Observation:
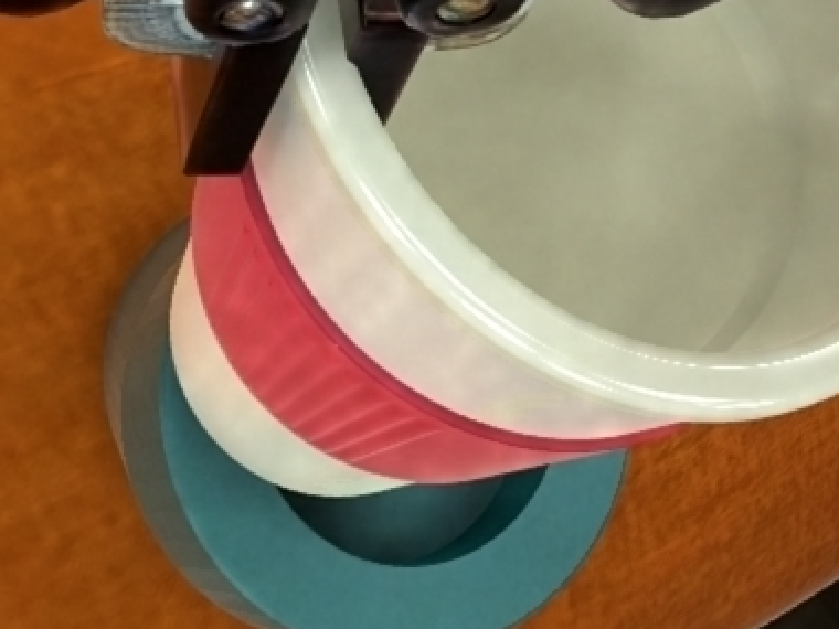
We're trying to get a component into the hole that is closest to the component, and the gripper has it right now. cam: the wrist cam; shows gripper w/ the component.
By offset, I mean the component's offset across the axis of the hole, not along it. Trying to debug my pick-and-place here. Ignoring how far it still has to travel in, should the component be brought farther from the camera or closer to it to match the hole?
Farther
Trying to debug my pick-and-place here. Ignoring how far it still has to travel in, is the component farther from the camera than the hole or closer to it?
Closer
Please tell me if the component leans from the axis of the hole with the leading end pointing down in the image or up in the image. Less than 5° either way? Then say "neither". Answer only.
down
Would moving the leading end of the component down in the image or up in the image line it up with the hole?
down
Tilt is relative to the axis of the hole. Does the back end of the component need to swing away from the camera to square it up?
Yes
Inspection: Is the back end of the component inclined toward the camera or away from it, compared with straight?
The back end is inclined 2.9° toward the camera.
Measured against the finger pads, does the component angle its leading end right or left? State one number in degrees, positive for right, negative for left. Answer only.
-1.7
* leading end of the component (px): (332, 331)
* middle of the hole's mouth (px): (411, 397)
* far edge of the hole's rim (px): (551, 349)
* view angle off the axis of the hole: 22.6°
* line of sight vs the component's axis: 19.3°
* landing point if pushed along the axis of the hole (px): (322, 335)
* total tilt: 7.1°
